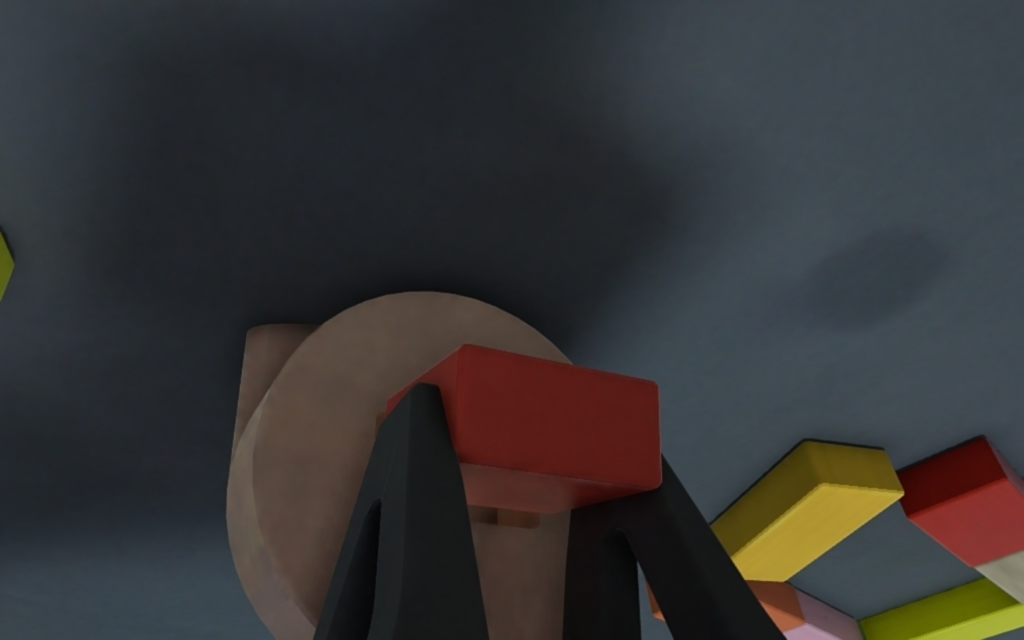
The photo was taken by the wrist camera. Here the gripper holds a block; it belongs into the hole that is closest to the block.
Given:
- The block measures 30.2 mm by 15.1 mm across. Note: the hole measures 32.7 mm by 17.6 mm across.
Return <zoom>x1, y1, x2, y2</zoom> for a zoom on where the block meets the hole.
<zoom>260, 250, 650, 640</zoom>
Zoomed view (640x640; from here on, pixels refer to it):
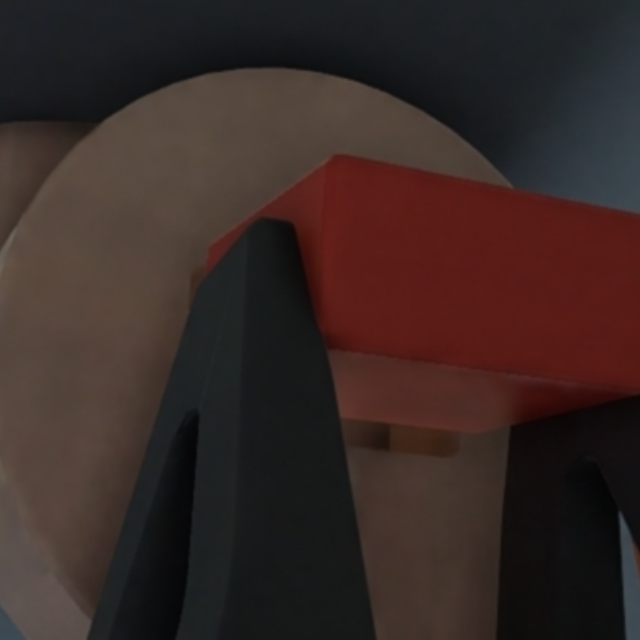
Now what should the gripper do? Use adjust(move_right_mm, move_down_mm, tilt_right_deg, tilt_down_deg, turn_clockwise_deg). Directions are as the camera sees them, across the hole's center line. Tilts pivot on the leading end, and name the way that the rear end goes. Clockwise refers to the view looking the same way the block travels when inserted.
adjust(5.7, -3.4, 0, -6, 1)
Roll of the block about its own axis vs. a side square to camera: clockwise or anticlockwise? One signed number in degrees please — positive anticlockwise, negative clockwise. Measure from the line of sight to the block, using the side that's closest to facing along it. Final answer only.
-28
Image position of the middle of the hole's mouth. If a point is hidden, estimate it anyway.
[328, 362]
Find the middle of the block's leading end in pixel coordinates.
[347, 340]
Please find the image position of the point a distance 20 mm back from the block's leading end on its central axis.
[444, 299]
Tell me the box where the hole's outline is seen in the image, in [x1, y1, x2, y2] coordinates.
[178, 262, 460, 459]
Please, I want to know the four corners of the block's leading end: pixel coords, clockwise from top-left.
[205, 240], [484, 287], [482, 436], [189, 402]
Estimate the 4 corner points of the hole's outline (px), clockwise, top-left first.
[191, 262], [458, 309], [460, 459], [178, 424]
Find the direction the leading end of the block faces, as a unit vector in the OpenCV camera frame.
[-0.45, 0.31, 0.84]
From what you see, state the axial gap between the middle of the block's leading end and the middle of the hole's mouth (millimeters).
17.8
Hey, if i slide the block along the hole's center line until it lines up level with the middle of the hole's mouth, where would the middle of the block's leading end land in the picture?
[278, 386]
